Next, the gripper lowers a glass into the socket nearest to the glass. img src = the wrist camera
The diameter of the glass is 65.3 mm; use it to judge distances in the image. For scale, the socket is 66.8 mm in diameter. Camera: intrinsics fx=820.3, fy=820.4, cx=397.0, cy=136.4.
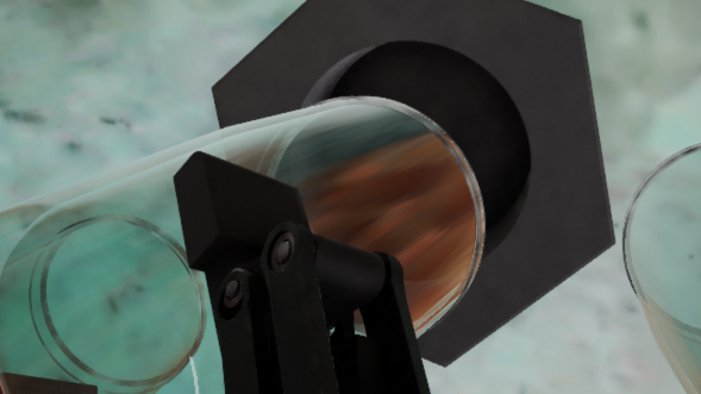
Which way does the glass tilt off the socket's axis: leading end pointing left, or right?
right

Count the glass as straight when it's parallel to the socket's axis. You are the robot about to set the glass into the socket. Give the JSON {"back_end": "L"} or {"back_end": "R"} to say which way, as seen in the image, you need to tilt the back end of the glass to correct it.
{"back_end": "R"}

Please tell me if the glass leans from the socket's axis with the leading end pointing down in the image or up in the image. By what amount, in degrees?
1.1° down

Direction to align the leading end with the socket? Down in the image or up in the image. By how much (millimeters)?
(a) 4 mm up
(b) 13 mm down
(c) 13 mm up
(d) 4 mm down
c

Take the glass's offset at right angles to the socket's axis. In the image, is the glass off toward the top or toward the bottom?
Bottom
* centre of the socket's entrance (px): (407, 163)
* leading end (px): (370, 216)
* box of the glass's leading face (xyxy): [266, 95, 486, 332]
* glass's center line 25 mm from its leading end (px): (325, 239)
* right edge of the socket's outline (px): (531, 167)
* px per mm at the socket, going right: 3.6
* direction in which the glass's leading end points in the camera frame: [0.39, -0.13, 0.91]

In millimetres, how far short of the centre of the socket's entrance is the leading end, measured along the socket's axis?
Hard to tell when looking along the axis: probably 0 to 22 mm. A look from the side would settle it.
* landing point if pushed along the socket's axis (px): (377, 207)
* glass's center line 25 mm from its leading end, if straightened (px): (348, 243)
